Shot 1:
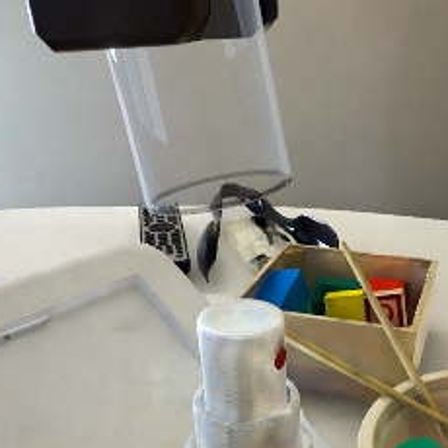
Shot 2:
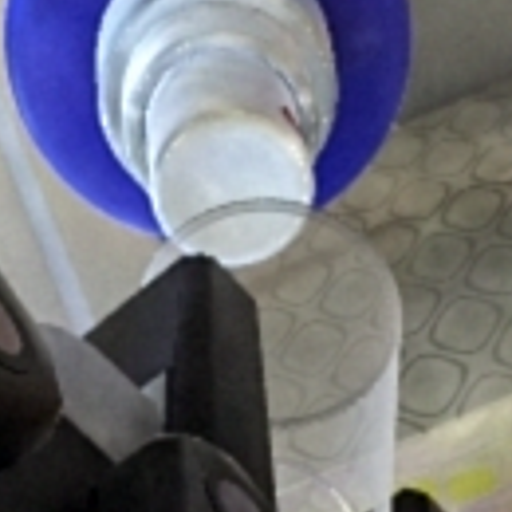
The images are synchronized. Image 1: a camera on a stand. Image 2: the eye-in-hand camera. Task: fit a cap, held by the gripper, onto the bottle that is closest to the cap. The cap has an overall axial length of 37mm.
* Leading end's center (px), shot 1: x=219, y=192
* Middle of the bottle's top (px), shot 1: x=240, y=315
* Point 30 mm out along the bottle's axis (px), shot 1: x=232, y=141
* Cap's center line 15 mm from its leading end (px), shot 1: x=196, y=88
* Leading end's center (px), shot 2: x=269, y=317
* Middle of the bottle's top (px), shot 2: x=233, y=191
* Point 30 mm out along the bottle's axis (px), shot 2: x=251, y=308
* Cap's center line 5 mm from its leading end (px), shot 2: x=266, y=346
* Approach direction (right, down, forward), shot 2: [-0.08, -0.47, 0.88]
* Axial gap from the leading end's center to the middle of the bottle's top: 23.1 mm
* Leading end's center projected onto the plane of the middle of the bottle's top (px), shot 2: x=253, y=227
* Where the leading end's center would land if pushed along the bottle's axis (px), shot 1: x=228, y=324

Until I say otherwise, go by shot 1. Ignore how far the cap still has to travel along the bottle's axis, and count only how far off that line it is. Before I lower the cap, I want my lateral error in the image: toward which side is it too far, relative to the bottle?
The left.

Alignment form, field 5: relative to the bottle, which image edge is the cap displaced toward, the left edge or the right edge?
Left edge

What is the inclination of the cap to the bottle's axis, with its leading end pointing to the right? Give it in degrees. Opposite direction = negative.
+9

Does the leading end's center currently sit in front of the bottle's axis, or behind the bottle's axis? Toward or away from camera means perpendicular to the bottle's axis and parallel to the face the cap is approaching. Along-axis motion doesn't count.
In front

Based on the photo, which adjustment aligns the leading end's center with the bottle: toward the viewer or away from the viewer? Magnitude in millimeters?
3.4 mm away

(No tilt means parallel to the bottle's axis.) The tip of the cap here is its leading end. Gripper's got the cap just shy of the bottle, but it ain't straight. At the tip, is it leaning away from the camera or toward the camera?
Toward

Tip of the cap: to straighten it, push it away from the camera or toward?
Away
